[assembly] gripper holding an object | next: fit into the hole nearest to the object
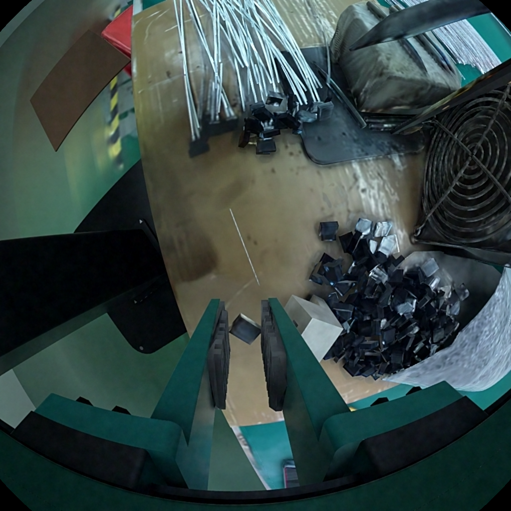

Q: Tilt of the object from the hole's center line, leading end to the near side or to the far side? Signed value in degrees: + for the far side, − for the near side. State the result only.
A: -3.4
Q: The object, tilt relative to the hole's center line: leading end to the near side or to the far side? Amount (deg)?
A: 3.4 degrees to the near side
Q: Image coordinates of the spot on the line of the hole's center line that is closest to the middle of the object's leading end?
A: (260,321)
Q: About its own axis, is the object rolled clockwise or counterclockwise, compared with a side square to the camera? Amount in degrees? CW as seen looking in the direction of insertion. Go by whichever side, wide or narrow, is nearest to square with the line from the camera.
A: 21.4 degrees clockwise
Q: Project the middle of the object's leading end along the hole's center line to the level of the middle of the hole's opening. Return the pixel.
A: (285,344)
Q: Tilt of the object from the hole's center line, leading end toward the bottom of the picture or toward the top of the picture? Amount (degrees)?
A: 13.4 degrees down
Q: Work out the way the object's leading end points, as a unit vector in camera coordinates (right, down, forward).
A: [0.78, 0.59, 0.22]
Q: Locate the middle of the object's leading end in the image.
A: (255,335)
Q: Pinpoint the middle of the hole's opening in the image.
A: (290,330)
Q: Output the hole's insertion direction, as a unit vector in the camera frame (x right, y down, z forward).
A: [0.85, 0.40, 0.35]
